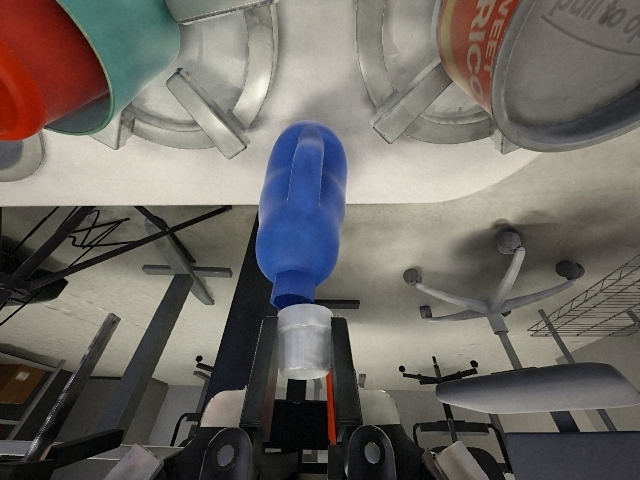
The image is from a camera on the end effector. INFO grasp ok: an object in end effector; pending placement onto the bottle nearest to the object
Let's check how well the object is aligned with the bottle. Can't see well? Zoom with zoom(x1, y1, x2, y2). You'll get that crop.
zoom(250, 270, 380, 400)
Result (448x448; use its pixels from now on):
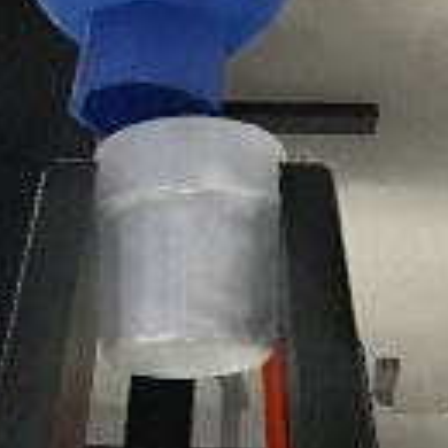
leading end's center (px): [190, 157]
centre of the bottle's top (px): [144, 114]
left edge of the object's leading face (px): [94, 155]
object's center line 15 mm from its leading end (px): [188, 279]
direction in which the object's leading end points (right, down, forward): [-0.02, -0.75, 0.66]
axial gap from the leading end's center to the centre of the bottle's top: 3.4 mm
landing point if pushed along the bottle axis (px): [192, 132]
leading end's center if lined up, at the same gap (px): [141, 139]
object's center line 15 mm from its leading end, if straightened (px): [182, 279]
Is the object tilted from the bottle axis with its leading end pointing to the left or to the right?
left
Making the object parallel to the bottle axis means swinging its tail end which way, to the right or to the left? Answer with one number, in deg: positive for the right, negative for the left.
-3.0
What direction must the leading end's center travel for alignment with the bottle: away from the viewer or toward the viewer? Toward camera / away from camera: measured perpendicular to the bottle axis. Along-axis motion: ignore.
toward
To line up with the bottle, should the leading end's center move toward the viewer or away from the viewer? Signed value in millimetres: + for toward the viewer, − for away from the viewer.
4.3
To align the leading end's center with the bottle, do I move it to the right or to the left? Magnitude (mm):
left, 6.4 mm
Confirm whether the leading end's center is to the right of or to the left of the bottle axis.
right
